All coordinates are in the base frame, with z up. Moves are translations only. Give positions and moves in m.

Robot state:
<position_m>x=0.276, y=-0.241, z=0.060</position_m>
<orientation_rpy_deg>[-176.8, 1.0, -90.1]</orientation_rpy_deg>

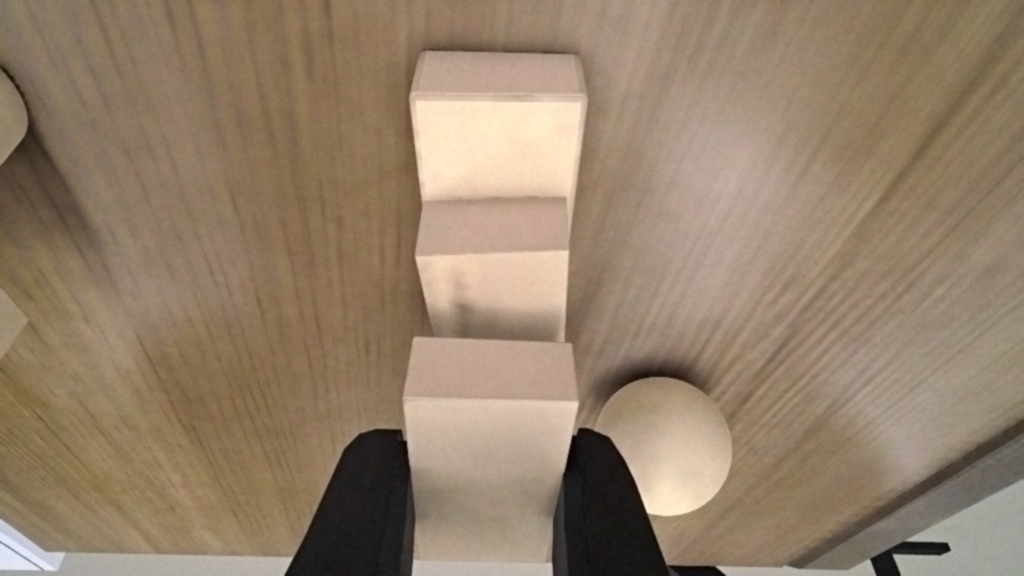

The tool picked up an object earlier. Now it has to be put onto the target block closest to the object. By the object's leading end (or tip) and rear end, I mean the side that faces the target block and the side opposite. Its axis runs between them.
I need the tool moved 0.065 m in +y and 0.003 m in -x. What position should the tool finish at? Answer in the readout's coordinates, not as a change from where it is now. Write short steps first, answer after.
Now at x=0.276, y=-0.241, z=0.060
Move by x=-0.003, y=0.065, z=0.000
x: 0.276 - 0.003 = 0.273
y: -0.241 + 0.065 = -0.176
z: 0.060 + 0.000 = 0.060
Final answer: x=0.273, y=-0.176, z=0.060

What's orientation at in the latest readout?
[-176.8, 1.0, -90.1]

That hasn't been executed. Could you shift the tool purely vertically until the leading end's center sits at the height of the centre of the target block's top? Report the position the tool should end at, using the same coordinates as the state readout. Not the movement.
x=0.276, y=-0.241, z=0.046
